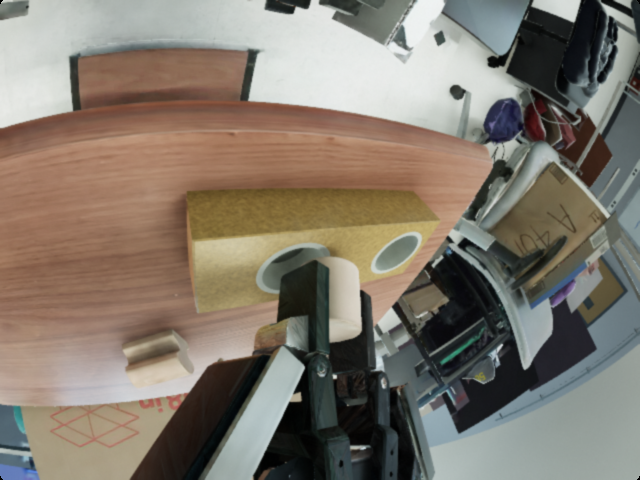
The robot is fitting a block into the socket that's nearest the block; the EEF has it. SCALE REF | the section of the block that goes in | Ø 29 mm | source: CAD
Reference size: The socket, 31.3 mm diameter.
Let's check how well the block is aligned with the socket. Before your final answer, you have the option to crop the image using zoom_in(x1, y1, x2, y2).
zoom_in(220, 140, 400, 320)
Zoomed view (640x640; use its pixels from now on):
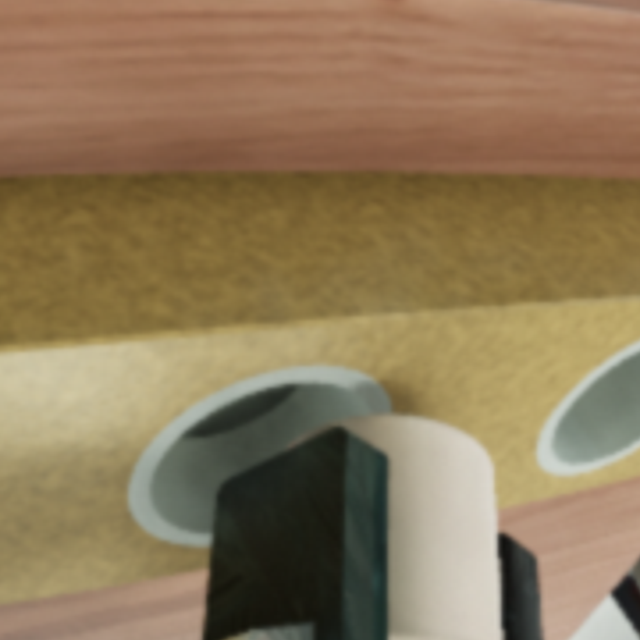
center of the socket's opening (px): [264, 463]
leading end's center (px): [384, 474]
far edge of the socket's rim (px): [294, 513]
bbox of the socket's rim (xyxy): [150, 382, 372, 533]
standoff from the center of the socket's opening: 7 mm
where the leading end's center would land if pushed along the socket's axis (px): [364, 436]
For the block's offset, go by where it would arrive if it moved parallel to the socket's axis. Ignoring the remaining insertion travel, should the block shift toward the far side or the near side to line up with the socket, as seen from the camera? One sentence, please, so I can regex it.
It should shift toward the near side.
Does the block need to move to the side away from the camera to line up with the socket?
No
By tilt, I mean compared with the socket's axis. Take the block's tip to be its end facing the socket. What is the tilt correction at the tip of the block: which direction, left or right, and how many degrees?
Left, 24°
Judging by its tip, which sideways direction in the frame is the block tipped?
Right
